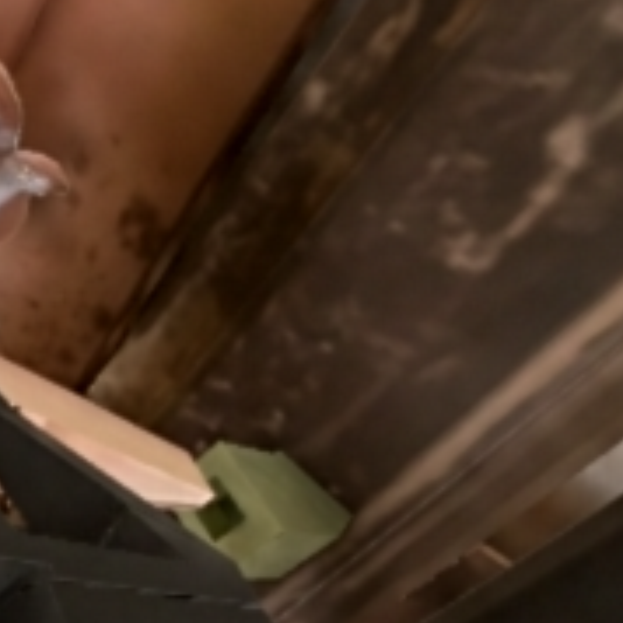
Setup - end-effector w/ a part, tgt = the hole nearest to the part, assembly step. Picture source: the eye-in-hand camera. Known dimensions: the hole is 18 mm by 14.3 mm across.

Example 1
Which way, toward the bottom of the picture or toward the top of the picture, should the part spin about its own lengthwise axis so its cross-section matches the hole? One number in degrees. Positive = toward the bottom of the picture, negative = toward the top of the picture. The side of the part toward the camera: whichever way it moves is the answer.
-0.3

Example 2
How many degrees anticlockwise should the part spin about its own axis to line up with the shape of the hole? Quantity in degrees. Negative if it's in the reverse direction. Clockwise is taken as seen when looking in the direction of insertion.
+0.3

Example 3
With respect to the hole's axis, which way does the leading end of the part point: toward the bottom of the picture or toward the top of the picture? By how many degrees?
down, 3.7 deg

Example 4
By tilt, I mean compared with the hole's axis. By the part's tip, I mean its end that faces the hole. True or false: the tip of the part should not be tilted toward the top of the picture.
False

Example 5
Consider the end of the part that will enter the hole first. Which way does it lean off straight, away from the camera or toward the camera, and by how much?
Toward the camera, 2.9°
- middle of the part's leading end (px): (191, 481)
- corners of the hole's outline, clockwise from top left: (185, 498), (216, 474), (247, 519), (214, 543)
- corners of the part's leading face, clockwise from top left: (169, 468), (188, 452), (215, 495), (194, 511)
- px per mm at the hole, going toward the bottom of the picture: 3.0
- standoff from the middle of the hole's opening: 17.2 mm
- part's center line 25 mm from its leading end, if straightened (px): (146, 474)
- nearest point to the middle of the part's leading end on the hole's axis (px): (187, 505)
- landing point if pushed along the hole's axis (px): (218, 485)
